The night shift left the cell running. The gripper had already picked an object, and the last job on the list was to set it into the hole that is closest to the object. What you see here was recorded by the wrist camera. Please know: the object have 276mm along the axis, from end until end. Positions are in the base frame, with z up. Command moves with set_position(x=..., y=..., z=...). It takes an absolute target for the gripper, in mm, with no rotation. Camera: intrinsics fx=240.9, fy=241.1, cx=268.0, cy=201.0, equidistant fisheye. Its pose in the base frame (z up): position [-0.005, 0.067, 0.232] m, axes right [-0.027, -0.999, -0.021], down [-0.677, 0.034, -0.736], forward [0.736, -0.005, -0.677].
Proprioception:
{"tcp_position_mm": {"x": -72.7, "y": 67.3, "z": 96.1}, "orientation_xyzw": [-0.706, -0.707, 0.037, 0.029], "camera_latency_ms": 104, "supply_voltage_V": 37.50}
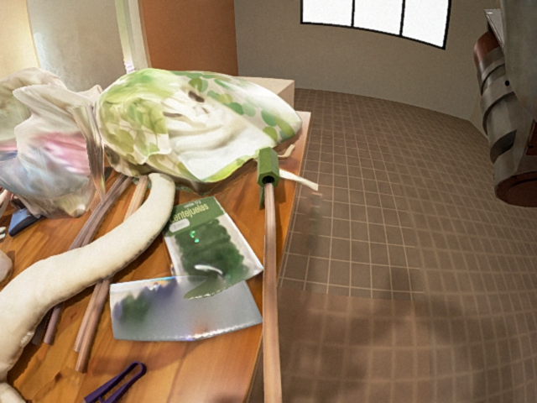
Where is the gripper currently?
{"x": -72.7, "y": 67.3, "z": 96.1}
